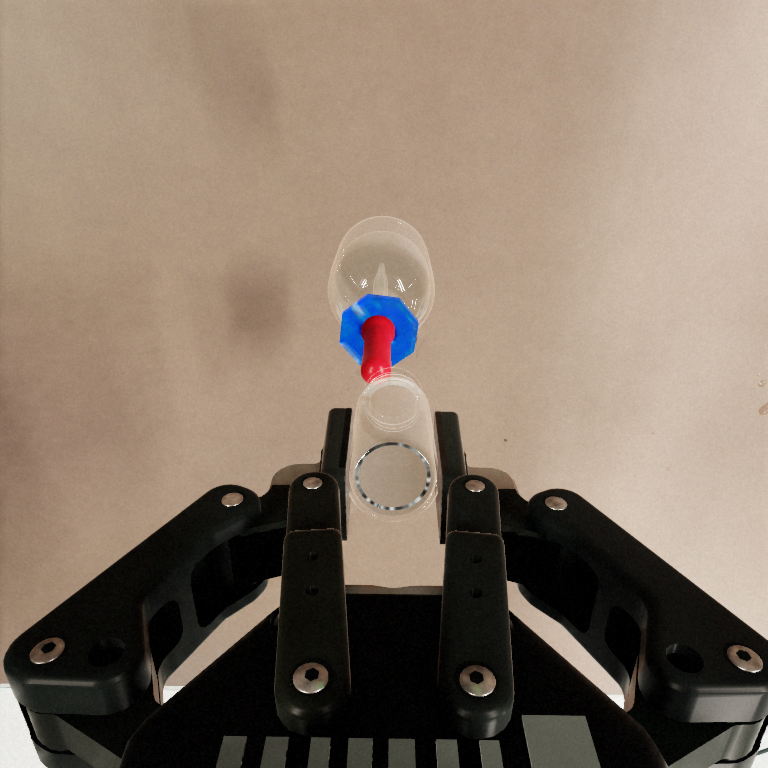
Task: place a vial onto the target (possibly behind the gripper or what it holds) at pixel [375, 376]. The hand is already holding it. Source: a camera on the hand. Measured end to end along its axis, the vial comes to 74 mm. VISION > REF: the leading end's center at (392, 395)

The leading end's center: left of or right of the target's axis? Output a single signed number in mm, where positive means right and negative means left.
7.1
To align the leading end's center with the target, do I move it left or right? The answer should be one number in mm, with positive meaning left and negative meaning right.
7.1
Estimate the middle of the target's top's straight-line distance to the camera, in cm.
25.1 cm
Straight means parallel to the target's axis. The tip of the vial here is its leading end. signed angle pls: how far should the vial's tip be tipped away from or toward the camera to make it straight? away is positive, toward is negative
-12°
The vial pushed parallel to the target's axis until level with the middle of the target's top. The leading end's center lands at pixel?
(393, 380)
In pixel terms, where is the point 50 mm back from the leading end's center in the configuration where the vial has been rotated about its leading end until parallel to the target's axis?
(392, 476)
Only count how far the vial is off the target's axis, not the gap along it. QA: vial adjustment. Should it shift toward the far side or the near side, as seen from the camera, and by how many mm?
Near side, 1.6 mm
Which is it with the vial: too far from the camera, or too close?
Too far from the camera, 1.6 mm.
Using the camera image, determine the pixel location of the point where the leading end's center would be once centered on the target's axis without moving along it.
(374, 391)
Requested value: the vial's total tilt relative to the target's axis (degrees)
12°
